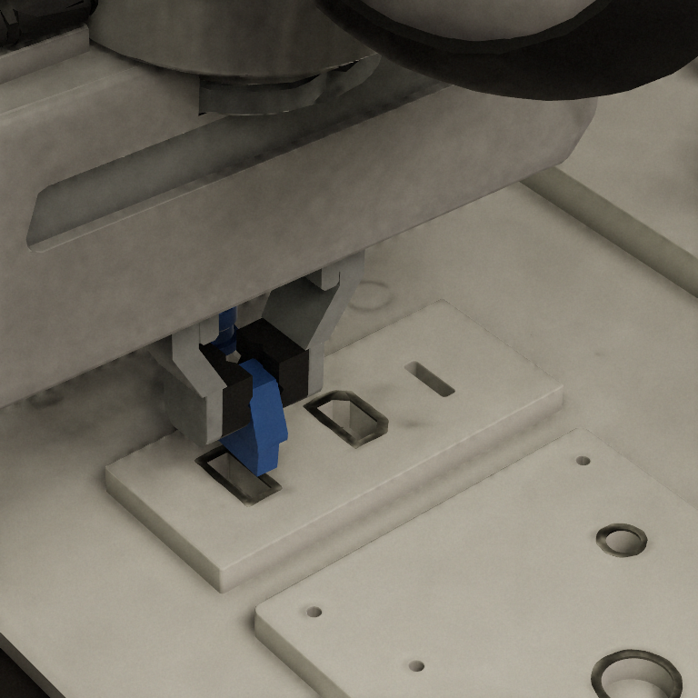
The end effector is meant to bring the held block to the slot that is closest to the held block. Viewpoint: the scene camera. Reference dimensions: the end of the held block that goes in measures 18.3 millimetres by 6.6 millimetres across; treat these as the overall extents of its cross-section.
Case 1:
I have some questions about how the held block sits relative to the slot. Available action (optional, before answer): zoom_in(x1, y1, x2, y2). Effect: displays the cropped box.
zoom_in(180, 380, 330, 530)
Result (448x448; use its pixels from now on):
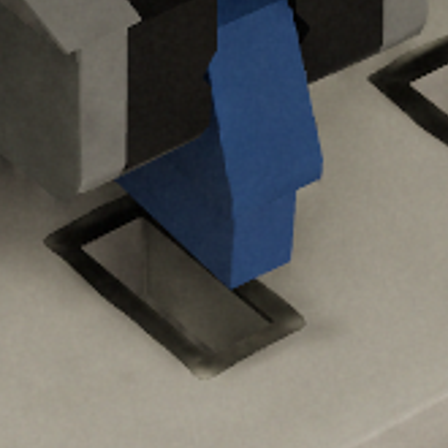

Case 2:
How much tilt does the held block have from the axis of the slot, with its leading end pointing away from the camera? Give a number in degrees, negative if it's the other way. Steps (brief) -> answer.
If it were straight, the held block would be seen about 49° from end-on
It's seen about 48° from end-on
Its top leans 49 - 48 = 1° towards the camera, so its leading end points away from the camera
So: +1

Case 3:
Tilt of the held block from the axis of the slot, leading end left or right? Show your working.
Leading end at (197, 215)
10 mm back along its center line: (202, 128)
If it were straight, that would be at (196, 126)
The difference has a component of 6.9 px right
At about 11.78 px/mm, that's 6.9 / 11.78 = 0.6 mm
Its top leans asin(0.6 / 10) = 3° that way, so its leading end points left
So: left

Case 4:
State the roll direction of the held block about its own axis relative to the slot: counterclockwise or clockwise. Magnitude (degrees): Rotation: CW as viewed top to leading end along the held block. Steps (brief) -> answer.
Across its leading end, its midline runs from (166, 229) to (228, 201)
Matched to the slot, that would run from (166, 230) to (227, 200)
So it's rolled about 1° clockwise
So: clockwise, 1 degree
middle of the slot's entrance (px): (175, 282)
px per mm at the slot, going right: 11.6
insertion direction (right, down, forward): [-0.01, 0.79, 0.62]
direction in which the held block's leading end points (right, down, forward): [-0.07, 0.77, 0.64]
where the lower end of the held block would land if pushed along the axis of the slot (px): (198, 287)
